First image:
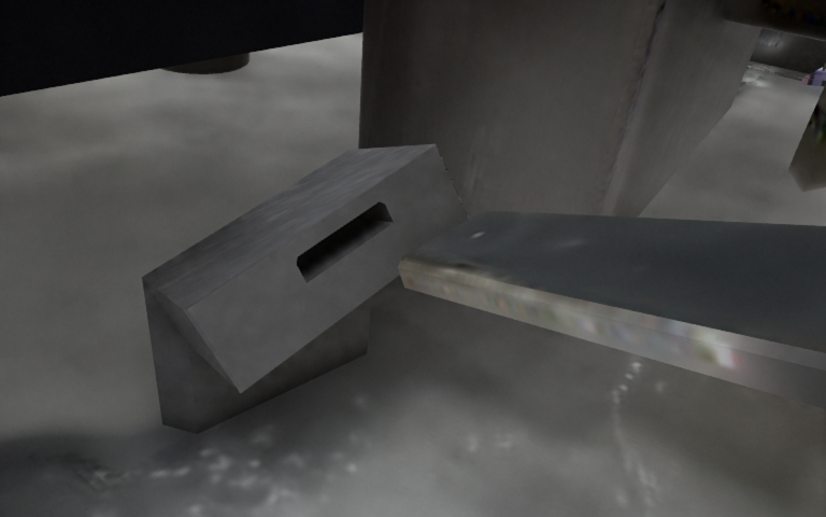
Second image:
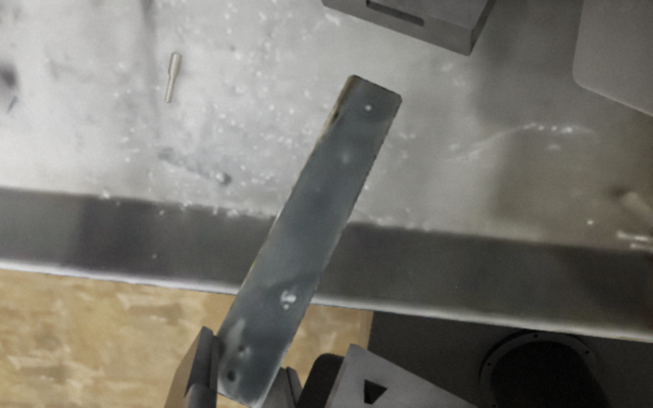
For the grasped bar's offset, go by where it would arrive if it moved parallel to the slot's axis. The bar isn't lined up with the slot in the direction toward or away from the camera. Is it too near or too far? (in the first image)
Too far
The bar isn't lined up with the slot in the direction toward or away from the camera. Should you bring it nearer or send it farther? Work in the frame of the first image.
Nearer
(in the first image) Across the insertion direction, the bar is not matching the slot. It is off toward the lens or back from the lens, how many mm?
Back from the lens, 6 mm.
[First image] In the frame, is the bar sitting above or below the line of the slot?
Above
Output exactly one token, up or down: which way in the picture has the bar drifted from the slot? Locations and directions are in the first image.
up
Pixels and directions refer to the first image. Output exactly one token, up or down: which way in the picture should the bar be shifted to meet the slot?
down
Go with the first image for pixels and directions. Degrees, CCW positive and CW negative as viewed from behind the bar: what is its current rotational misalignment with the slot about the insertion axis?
-7°
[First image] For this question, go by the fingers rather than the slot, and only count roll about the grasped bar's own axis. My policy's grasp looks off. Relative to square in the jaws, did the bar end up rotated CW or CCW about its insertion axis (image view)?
CCW
